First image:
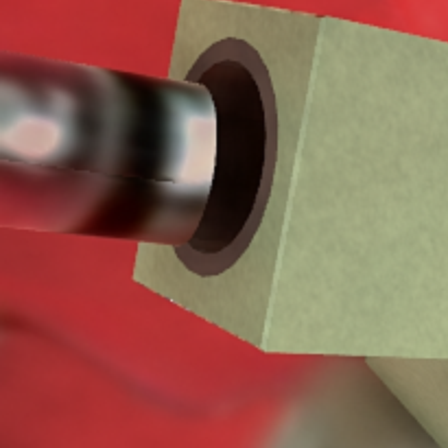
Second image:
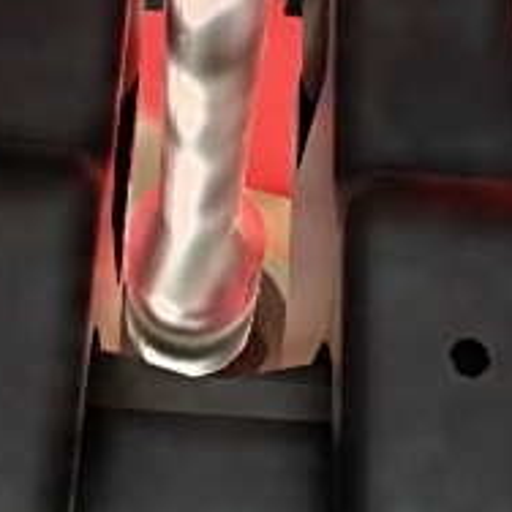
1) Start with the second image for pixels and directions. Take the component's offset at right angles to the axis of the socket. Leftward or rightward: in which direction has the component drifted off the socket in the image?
Leftward

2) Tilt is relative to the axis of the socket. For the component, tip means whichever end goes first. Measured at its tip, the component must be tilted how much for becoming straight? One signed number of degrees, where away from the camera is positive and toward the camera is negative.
+7°

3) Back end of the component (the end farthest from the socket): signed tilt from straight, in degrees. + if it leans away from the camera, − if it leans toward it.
7°

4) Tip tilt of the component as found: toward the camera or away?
As found, the tip is tilted 7° toward the camera.

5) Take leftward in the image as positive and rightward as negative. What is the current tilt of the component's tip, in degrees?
6°

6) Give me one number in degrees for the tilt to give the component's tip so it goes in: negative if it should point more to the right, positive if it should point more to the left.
-6°

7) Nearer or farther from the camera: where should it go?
nearer

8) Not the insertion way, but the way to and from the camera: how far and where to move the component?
0.8 mm closer to the camera

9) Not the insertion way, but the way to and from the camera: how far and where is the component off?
0.8 mm too far from the camera
